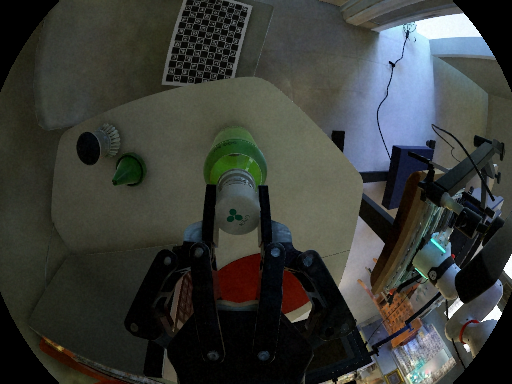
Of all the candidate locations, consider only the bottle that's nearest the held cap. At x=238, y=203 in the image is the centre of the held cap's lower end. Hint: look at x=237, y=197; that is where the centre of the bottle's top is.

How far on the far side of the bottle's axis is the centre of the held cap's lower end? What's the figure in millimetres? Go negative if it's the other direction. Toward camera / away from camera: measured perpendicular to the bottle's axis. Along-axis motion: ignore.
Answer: -2
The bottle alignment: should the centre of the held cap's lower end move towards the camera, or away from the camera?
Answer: away
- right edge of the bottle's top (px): x=253, y=196
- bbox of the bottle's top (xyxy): [220, 182, 253, 211]
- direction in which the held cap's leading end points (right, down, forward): [-0.06, -0.43, 0.90]
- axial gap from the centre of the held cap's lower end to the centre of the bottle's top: 12 mm
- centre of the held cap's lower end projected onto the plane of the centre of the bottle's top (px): x=237, y=195
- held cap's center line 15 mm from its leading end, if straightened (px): x=238, y=215
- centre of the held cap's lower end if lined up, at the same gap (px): x=237, y=206
